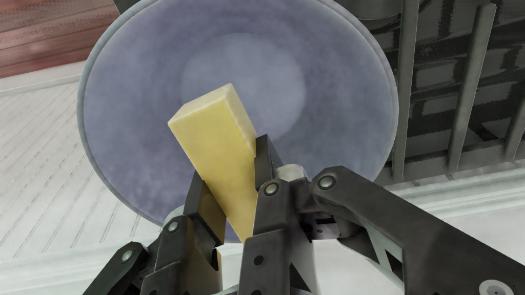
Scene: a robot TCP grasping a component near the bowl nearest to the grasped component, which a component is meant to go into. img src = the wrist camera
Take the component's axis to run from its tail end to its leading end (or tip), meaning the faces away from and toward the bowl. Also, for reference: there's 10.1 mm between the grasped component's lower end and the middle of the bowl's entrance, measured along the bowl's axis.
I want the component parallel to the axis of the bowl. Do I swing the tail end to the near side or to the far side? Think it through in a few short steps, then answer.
Leading end at (244, 162)
20 mm back along its center line: (241, 181)
If it were straight, that would be at (244, 189)
The difference has a component of 6.7 px to the near side
At about 1.52 px/mm, that's 6.7 / 1.52 = 4.4 mm
Its tail end leans asin(4.4 / 20) = 13° that way, so its leading end points to the far side
So: far side
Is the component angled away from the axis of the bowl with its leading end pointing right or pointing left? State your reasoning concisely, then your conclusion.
Leading end at (244, 162)
20 mm back along its center line: (241, 181)
If it were straight, that would be at (244, 189)
The difference has a component of 2.7 px left
At about 2.12 px/mm, that's 2.7 / 2.12 = 1.3 mm
Its tail end leans asin(1.3 / 20) = 4° that way, so its leading end points right
So: right
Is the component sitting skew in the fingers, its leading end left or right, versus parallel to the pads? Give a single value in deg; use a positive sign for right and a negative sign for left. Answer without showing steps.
-1
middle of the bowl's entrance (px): (244, 150)
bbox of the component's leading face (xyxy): [182, 81, 296, 226]
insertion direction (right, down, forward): [-0.06, -0.60, 0.79]
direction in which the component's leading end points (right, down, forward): [0.00, -0.41, 0.91]
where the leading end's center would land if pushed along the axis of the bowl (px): (244, 150)
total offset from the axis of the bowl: 0.4 mm
